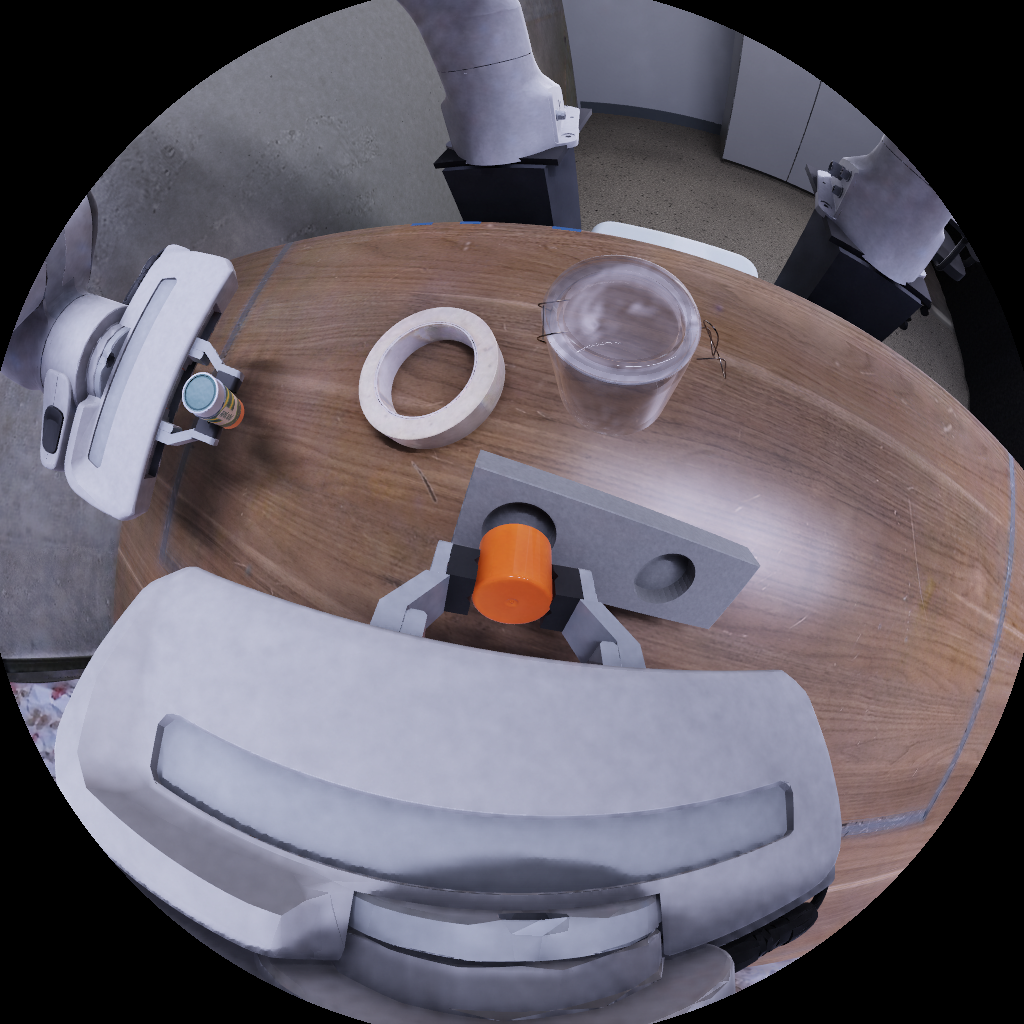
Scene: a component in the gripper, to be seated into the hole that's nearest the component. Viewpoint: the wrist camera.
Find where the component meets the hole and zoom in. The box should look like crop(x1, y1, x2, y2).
crop(380, 470, 600, 690)
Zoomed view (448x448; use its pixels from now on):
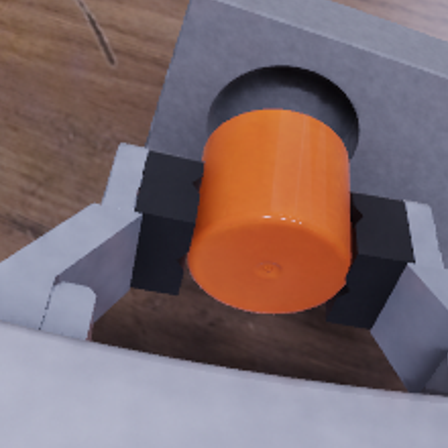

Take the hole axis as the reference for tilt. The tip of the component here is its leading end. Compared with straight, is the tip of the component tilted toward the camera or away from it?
The tip is tilted 9° toward the camera.

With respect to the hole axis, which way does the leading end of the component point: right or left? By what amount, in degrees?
left, 1 degree

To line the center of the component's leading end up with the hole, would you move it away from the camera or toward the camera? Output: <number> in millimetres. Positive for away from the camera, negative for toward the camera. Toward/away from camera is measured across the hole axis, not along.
3.2

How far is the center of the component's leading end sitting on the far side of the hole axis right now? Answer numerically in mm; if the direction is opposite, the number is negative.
-3.2

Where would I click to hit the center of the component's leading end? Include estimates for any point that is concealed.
(275, 163)

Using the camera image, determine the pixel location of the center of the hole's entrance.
(282, 132)

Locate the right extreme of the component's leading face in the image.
(348, 168)

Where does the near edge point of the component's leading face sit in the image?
(280, 109)

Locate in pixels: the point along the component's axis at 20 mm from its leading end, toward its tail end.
(269, 250)

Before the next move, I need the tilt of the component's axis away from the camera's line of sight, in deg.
45 degrees

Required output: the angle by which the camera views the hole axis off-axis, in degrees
34 degrees

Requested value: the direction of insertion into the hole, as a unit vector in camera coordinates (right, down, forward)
[0.06, -0.51, 0.86]

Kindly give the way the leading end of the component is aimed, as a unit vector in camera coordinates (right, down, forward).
[0.05, -0.63, 0.77]

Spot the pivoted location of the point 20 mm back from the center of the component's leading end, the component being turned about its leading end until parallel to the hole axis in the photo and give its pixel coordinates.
(269, 237)

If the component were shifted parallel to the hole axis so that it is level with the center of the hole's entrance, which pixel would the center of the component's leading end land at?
(279, 119)
